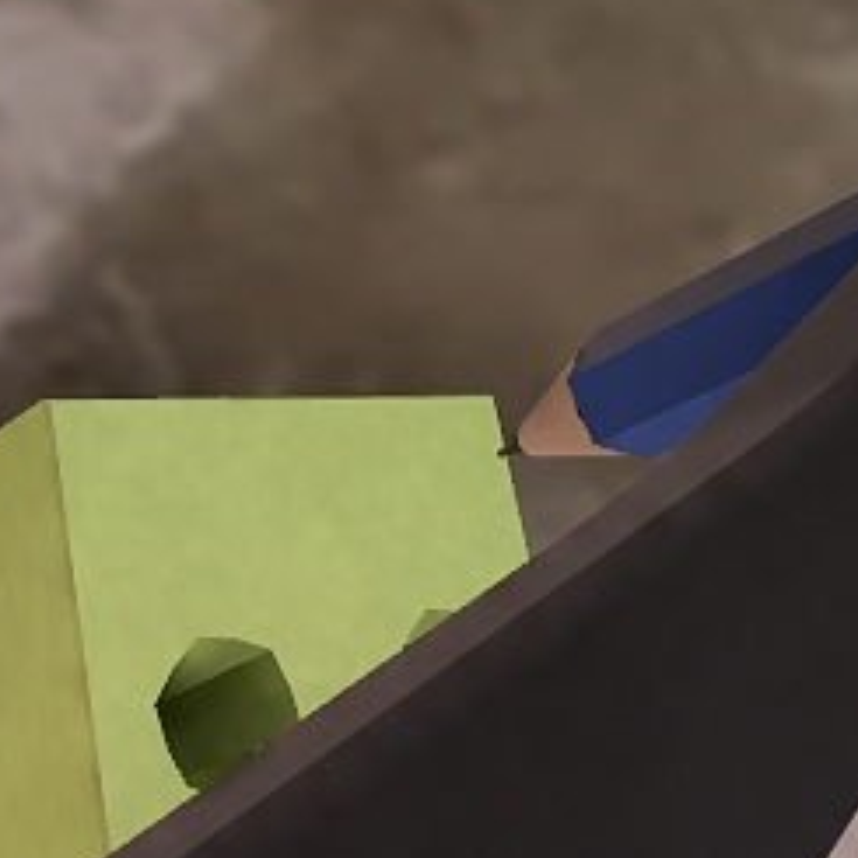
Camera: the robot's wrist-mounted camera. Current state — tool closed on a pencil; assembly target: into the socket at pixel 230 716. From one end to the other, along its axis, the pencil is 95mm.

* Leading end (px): [500, 454]
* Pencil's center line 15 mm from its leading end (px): [668, 371]
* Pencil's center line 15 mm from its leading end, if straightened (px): [681, 361]
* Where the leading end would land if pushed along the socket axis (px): [184, 617]
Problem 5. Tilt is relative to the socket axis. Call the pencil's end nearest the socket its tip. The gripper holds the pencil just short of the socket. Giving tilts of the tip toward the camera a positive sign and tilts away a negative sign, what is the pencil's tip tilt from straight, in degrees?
-5°
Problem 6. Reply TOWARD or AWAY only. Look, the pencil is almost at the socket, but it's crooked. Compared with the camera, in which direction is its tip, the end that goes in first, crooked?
AWAY
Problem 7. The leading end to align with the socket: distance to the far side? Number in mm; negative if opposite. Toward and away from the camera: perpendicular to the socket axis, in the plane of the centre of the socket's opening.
0.4
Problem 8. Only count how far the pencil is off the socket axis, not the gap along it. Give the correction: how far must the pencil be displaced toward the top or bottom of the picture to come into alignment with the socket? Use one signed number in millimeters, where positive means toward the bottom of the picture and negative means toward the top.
+7.1 mm
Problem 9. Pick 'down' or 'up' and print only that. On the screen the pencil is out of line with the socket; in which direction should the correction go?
down
